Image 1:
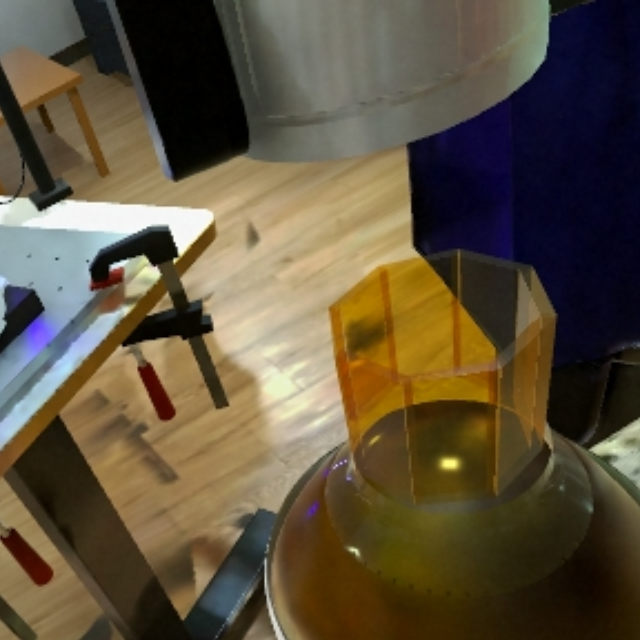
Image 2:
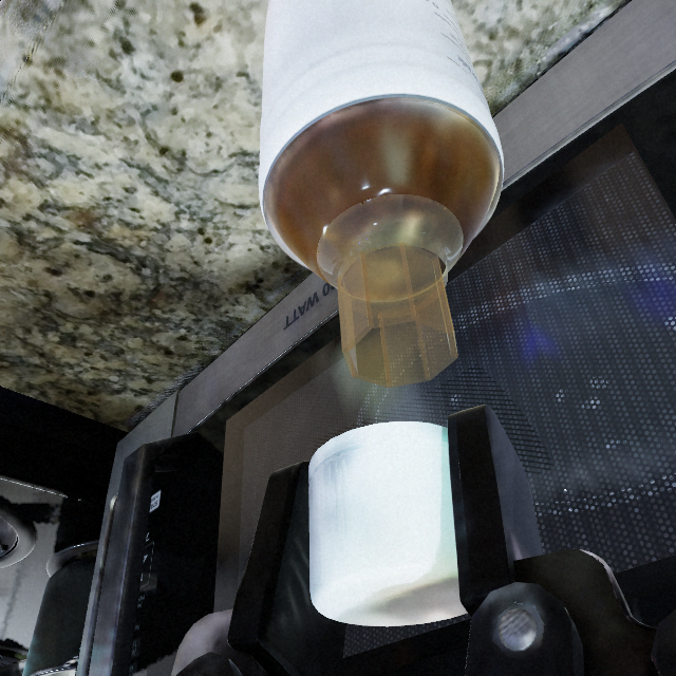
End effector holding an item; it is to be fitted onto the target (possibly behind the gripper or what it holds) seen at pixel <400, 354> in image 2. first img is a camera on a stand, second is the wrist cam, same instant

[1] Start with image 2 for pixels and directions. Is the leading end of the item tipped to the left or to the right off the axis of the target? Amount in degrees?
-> 0°

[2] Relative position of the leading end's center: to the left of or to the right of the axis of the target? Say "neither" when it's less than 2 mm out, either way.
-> Left

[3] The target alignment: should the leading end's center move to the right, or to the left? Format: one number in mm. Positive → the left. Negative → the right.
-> -4.6

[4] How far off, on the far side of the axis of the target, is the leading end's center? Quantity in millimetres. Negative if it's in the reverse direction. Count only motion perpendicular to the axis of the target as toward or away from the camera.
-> -2.9

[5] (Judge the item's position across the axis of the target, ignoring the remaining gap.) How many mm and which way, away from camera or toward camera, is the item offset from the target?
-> 2.9 mm toward the camera.

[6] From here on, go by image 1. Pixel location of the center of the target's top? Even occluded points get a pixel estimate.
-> [432, 310]

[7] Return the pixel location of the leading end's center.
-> [367, 82]

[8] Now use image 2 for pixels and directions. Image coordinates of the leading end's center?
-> [391, 464]

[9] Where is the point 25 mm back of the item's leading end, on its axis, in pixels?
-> [408, 605]

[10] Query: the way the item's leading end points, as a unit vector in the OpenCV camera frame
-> [-0.06, -0.78, 0.63]

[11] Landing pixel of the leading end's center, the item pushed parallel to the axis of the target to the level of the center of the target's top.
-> [378, 349]

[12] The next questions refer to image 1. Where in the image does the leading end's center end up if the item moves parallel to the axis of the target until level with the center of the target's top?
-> [390, 301]

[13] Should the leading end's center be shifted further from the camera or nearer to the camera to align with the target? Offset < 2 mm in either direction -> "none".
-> Nearer

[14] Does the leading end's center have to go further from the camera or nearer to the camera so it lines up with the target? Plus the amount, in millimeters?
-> Nearer, 2.9 mm
